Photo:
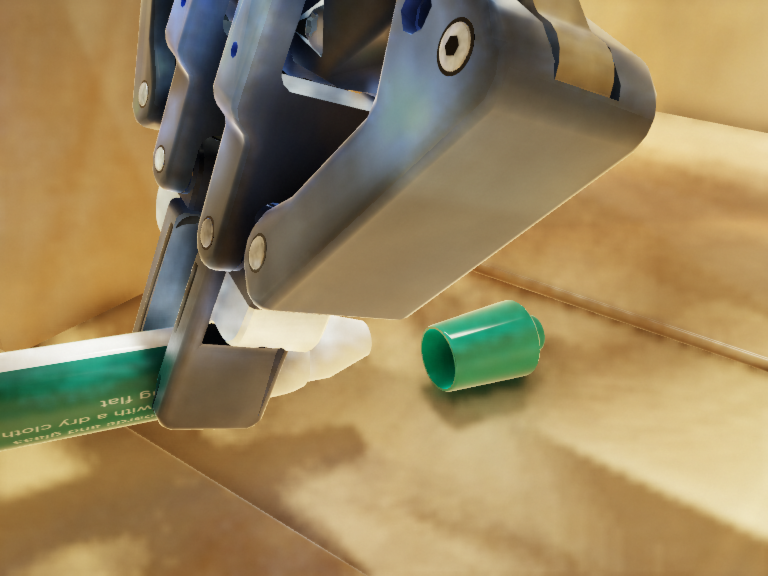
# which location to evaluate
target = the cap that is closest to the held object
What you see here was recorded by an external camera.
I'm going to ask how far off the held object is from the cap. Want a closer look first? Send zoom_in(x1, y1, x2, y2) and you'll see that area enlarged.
zoom_in(240, 160, 490, 410)
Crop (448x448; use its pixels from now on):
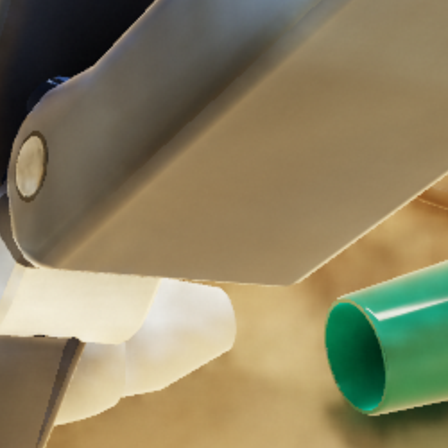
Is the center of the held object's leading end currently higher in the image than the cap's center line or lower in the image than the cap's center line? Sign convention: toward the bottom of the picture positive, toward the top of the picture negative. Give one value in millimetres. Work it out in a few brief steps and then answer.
Leading end at (221, 319), cap at (354, 356)
Gap along the axis ≈ 18.1 mm
Pushed straight in, it lands at (343, 288)
Its miss has a component of 68.5 px toward the top of the picture
Scale that way ≈ 7.64 px/mm
Offset = 68.5 / 7.64 = 9.0 mm
=> -9.0
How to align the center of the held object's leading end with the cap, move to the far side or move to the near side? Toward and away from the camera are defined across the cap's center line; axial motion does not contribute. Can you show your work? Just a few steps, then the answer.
Leading end at (221, 319), cap at (354, 356)
Gap along the axis ≈ 18.1 mm
Pushed straight in, it lands at (343, 288)
Its miss has a component of 6.3 px to the near side
Scale that way ≈ 3.65 px/mm
Offset = 6.3 / 3.65 = 1.7 mm
=> far side
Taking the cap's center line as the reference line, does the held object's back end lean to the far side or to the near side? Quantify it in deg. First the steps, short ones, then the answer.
If it were straight, the held object would be seen about 66° from end-on
It's seen about 64° from end-on
Its back end leans 66 - 64 = 2° to the near side, so its leading end points to the far side
=> 2° to the near side
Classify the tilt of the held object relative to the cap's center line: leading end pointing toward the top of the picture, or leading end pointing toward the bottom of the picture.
down
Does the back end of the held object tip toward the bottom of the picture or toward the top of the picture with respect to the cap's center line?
up
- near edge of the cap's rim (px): (381, 350)
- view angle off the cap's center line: 61°
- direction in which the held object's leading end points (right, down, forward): [0.88, -0.13, 0.46]
